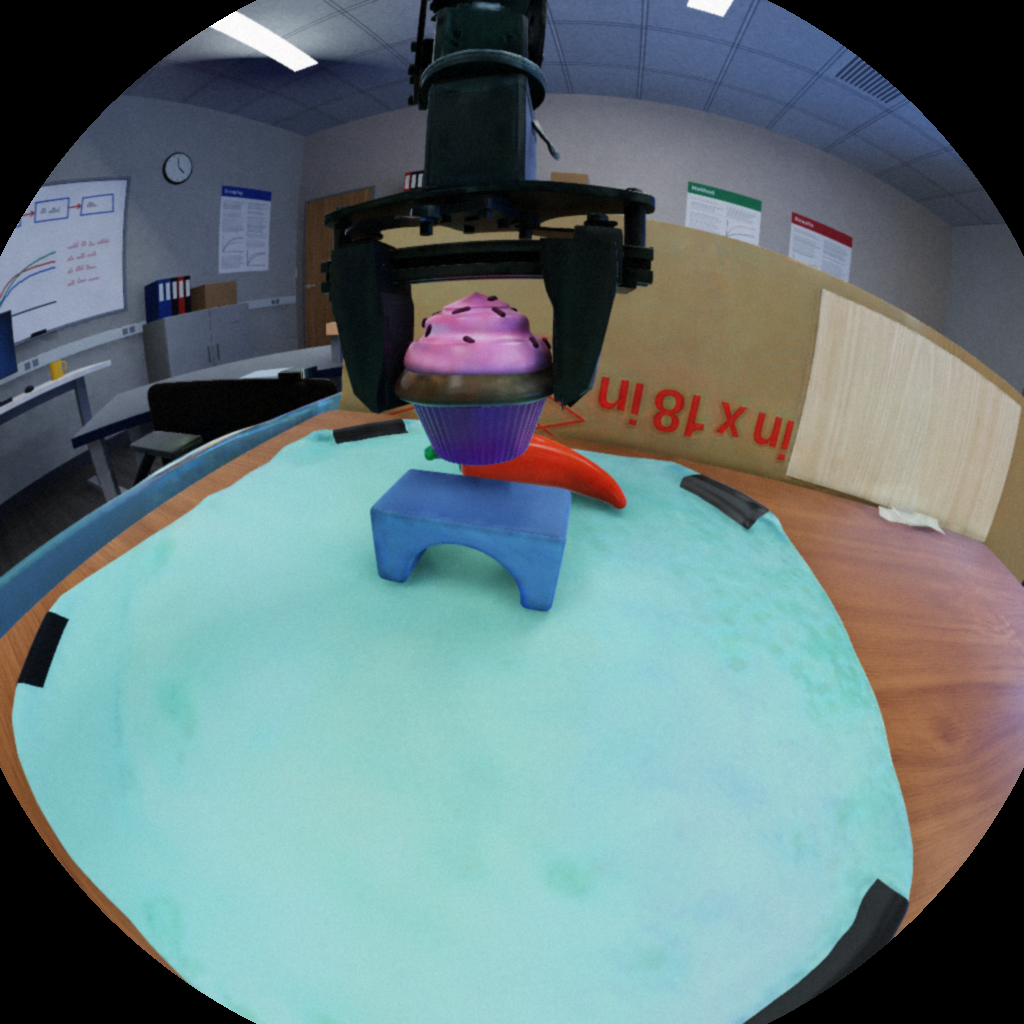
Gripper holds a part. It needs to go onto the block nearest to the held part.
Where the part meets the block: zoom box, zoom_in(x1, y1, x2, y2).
zoom_in(270, 240, 660, 630)
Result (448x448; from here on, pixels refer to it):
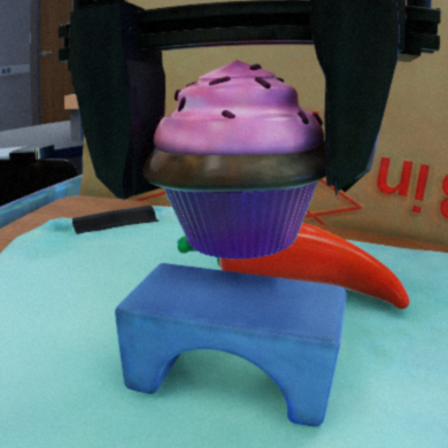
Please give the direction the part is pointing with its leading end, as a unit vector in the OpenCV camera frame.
[0.00, 0.86, 0.51]
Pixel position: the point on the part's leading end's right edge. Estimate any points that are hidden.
[296, 238]
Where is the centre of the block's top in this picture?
[236, 293]
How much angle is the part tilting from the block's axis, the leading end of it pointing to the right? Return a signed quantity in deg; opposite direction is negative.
4
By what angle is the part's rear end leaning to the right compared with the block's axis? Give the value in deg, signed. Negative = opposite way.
-4
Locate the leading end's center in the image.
[242, 240]
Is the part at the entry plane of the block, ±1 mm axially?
No
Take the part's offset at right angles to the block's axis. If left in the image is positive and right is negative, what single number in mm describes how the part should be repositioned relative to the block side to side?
+1 mm
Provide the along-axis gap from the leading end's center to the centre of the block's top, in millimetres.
10
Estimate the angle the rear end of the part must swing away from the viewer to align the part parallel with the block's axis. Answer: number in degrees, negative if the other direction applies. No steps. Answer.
0
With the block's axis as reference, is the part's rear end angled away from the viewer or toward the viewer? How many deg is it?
0°
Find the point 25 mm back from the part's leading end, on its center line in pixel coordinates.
[239, 154]
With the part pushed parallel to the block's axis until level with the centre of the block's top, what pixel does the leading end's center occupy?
[241, 270]
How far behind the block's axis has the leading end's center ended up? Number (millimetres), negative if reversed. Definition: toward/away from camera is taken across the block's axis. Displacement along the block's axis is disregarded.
15
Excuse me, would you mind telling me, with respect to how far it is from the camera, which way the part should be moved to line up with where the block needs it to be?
Nearer the camera
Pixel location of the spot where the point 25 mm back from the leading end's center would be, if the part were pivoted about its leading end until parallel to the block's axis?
[246, 154]
